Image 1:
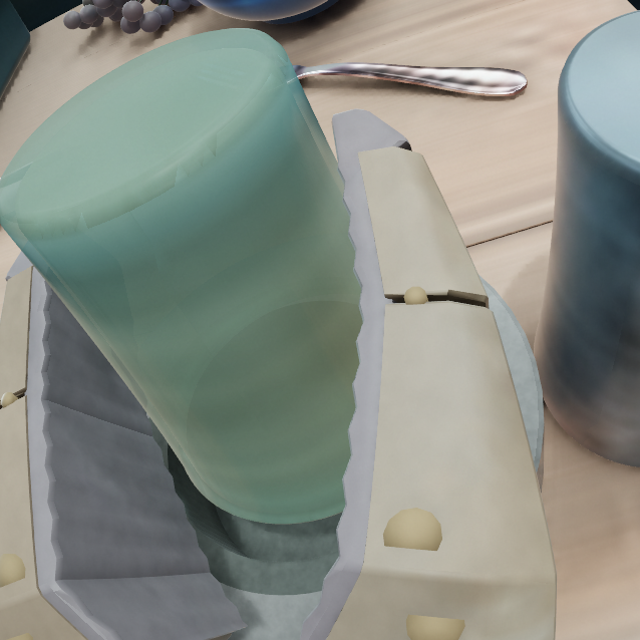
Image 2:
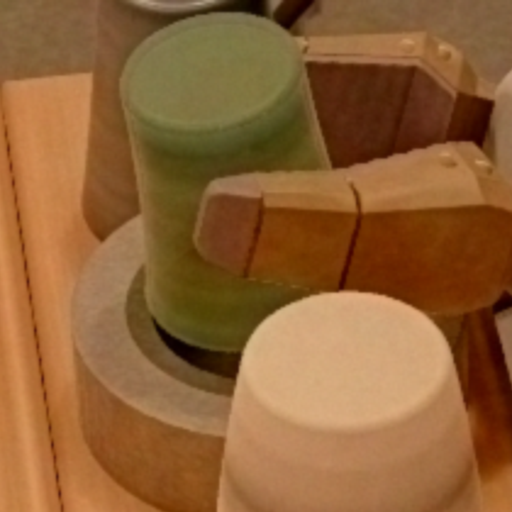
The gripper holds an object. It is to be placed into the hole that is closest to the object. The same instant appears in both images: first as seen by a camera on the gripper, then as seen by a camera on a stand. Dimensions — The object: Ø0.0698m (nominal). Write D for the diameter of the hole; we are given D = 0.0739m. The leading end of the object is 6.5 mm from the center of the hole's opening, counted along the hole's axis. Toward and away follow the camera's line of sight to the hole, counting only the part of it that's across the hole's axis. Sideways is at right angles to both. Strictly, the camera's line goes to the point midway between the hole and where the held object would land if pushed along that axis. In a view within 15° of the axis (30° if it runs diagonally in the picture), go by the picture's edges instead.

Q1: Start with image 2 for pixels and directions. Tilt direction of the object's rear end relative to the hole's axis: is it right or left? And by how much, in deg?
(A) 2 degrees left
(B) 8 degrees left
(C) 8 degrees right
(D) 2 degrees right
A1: B
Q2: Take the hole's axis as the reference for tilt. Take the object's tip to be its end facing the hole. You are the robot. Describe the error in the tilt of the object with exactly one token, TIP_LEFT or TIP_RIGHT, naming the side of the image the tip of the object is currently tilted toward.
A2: TIP_RIGHT
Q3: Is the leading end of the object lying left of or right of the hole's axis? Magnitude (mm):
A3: Left, 3.9 mm
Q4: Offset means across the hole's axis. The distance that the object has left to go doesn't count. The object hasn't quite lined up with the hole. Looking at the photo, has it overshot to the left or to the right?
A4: It has overshot to the left.
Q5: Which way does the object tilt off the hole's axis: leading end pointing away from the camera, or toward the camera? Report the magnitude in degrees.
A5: Away, 1 degree
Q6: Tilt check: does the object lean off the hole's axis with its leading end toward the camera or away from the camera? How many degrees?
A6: Away, 1 degree
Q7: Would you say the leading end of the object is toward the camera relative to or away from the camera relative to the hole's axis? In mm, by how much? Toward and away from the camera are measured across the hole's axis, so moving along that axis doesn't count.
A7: Away, 5.1 mm
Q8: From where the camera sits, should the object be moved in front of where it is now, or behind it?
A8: in front
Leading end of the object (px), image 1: [304, 394]
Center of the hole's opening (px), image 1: [293, 420]
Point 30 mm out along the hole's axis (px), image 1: [244, 367]
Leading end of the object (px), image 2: [255, 278]
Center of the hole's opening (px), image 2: [269, 303]
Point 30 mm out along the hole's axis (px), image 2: [266, 229]
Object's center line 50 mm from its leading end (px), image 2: [229, 155]
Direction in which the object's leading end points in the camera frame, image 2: [0.14, 0.71, 0.69]
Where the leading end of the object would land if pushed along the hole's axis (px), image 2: [256, 293]
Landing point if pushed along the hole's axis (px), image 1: [312, 405]
